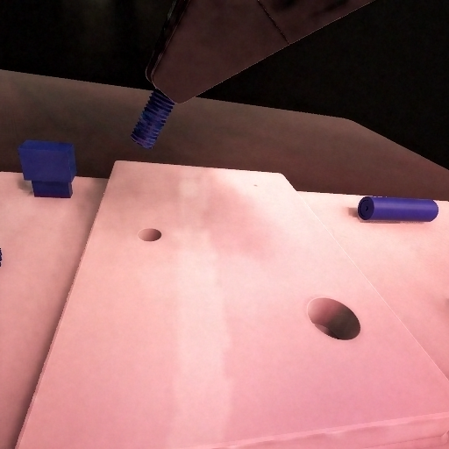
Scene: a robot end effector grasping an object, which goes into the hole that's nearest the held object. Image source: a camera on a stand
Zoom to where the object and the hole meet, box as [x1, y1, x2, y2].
[10, 90, 230, 310]
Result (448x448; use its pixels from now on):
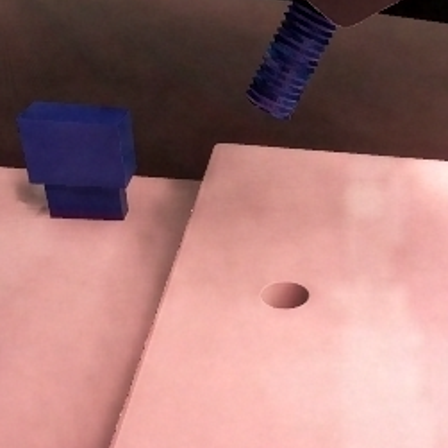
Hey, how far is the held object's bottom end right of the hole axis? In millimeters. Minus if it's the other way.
-3.5
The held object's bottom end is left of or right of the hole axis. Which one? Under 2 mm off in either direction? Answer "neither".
left
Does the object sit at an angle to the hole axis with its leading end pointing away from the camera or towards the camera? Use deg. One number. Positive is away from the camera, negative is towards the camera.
-2.6
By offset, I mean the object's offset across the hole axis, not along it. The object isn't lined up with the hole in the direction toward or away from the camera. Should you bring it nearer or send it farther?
Nearer
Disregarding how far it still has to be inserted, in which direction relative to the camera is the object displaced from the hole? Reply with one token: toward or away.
away
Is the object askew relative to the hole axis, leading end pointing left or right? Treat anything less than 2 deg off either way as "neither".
left
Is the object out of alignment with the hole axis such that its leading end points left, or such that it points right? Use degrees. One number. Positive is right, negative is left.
-23.4
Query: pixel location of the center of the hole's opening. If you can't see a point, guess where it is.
x=285, y=294
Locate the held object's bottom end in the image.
x=267, y=106
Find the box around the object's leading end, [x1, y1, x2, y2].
[244, 93, 290, 120]
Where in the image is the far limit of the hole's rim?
x=285, y=281
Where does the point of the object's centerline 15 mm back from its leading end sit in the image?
x=306, y=24
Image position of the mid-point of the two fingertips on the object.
x=312, y=6
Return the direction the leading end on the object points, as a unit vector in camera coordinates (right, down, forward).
[-0.52, 0.78, 0.35]
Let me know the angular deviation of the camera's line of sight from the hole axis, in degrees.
54.7 deg
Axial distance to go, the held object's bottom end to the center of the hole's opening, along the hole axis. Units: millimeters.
35.1 mm
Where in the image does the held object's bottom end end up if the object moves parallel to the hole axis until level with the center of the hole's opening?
x=266, y=278
